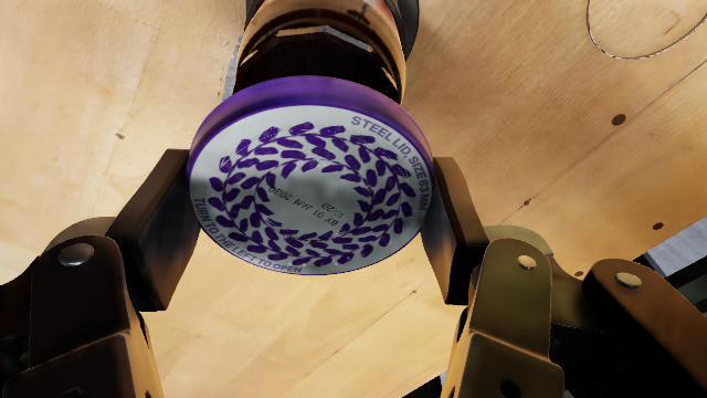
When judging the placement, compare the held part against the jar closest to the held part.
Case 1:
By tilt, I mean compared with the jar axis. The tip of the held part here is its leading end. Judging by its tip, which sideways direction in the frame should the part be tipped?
Right
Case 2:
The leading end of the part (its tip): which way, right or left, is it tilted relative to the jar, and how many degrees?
Left, 4.3°
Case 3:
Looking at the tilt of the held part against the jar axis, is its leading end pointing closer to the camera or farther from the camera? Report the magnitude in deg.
6.4 degrees closer
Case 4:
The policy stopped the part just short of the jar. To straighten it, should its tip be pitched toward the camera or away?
Its tip should be pitched away from the camera.
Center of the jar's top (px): (315, 119)
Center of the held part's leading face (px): (314, 184)
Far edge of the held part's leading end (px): (302, 254)
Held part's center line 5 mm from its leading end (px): (314, 196)
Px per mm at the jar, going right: 2.8
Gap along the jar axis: 37.1 mm
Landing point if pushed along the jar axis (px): (322, 122)
